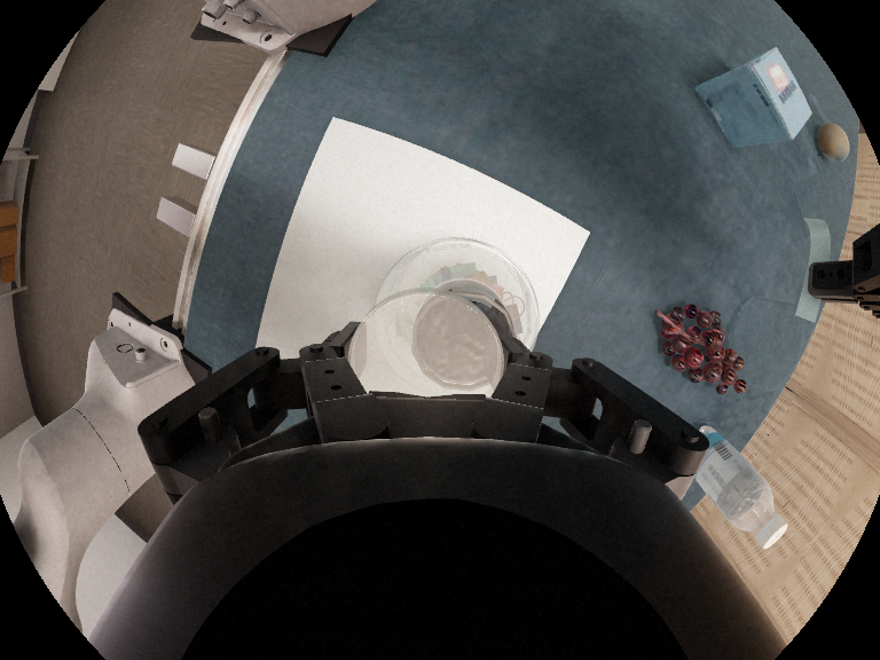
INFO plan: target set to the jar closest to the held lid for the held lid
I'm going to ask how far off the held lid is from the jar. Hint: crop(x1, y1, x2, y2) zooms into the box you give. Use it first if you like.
crop(280, 230, 570, 520)
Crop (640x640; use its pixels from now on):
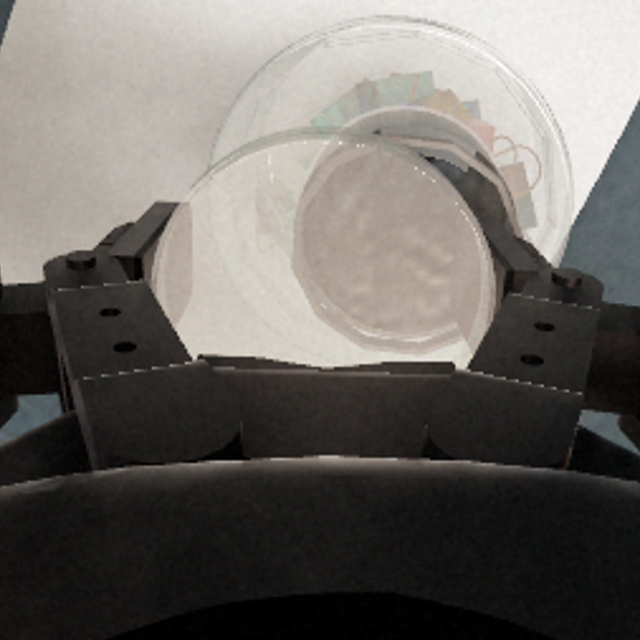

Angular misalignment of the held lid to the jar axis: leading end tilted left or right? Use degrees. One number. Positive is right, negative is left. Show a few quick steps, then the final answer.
Leading end at [323, 290]
10 mm back along its center line: [323, 314]
If it were straight, that would be at [317, 314]
The difference has a component of 5.7 px right
At about 6.11 px/mm, that's 5.7 / 6.11 = 0.9 mm
Its back end leans asin(0.9 / 10) = 5° that way, so its leading end points left
Answer: -5

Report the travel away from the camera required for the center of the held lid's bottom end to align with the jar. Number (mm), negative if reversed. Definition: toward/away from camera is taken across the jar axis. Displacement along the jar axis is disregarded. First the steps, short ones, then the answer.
Leading end at [323, 290], jar at [406, 252]
Gap along the axis ≈ 33.6 mm
Pushed straight on, it lands at [337, 231]
Its miss has a component of 14.6 px closer to the camera
Scale that way ≈ 4.28 px/mm
Offset = 14.6 / 4.28 = 3.4 mm
Answer: +3.4

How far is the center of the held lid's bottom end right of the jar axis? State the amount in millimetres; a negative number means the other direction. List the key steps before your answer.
Leading end at [323, 290], jar at [406, 252]
Gap along the axis ≈ 33.6 mm
Pushed straight on, it lands at [337, 231]
Its miss has a component of 71.0 px left
Scale that way ≈ 4.53 px/mm
Offset = 71.0 / 4.53 = 15.7 mm
Answer: -15.7

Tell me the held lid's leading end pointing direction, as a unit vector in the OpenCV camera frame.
[-0.04, -0.29, 0.96]
